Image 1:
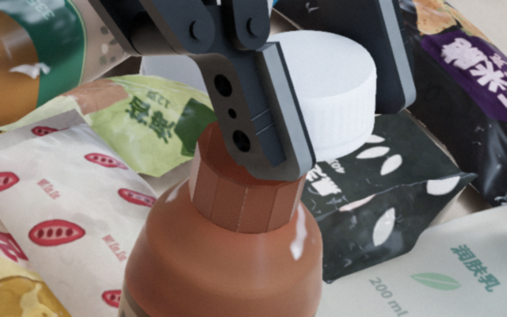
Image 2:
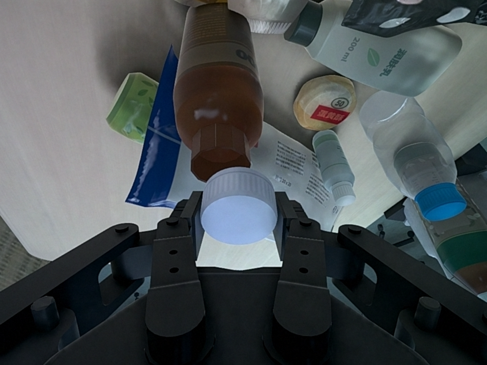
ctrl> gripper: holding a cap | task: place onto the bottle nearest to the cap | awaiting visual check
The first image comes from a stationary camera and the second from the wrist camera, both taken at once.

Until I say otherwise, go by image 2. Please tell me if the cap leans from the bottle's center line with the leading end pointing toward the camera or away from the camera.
Away
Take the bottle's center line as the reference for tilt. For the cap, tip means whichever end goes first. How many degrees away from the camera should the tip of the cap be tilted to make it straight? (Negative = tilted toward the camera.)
-11°
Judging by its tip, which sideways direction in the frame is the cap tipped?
Right
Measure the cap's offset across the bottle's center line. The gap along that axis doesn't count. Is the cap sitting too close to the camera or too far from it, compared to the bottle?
Too far
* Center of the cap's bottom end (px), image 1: (305, 125)
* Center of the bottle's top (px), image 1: (253, 151)
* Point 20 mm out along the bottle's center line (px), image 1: (266, 97)
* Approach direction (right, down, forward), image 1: [-0.18, 0.75, 0.63]
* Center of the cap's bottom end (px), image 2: (238, 193)
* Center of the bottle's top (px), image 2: (220, 167)
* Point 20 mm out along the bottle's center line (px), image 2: (221, 197)
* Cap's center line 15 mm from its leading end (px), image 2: (238, 213)
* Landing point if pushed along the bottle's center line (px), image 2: (237, 177)
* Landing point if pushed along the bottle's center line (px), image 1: (297, 155)
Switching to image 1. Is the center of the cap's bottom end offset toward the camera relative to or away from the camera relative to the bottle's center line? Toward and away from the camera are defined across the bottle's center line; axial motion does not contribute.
Away
